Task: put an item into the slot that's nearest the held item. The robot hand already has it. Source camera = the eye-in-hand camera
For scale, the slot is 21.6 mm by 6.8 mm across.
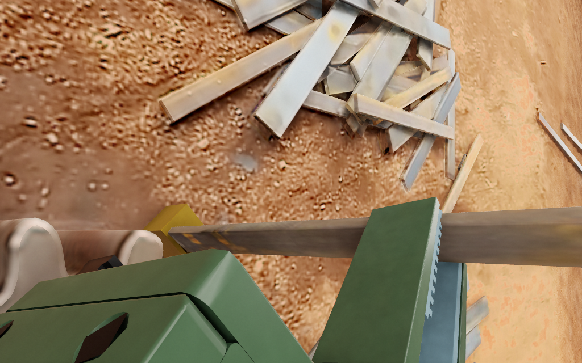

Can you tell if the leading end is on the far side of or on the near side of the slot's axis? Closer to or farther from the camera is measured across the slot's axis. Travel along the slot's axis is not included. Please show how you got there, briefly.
Leading end at [180, 239], slot at [182, 241]
Gap along the axis ≈ 1.8 mm
Pushed straight in, it lands at [179, 239]
Its miss has a component of 3.8 px to the near side
Scale that way ≈ 1.28 px/mm
Offset = 3.8 / 1.28 = 3.0 mm
Answer: Near side

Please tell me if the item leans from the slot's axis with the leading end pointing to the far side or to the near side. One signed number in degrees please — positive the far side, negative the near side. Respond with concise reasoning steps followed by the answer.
Leading end at [180, 239]
50 mm back along its center line: [222, 239]
If it were straight, that would be at [224, 239]
The difference has a component of 1.6 px to the near side
At about 1.36 px/mm, that's 1.6 / 1.36 = 1.2 mm
Its back end leans asin(1.2 / 50) = 1° that way, so its leading end points to the far side
Answer: 1

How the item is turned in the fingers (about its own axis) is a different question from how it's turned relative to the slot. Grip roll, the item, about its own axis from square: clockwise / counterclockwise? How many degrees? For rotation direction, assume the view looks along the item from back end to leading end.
Counterclockwise, 9°

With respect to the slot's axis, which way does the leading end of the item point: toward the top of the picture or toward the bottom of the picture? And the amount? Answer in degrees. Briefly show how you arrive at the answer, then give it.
Leading end at [180, 239]
50 mm back along its center line: [222, 239]
If it were straight, that would be at [224, 239]
The difference has a component of 0.2 px toward the bottom of the picture
At about 1.68 px/mm, that's 0.2 / 1.68 = 0.1 mm
Its back end leans asin(0.1 / 50) = 0° that way
Answer: 0°

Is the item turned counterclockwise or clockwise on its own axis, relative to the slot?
Counterclockwise

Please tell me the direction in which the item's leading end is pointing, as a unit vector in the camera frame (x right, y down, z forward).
[-0.70, 0.11, 0.70]

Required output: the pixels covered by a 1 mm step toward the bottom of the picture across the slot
1.4
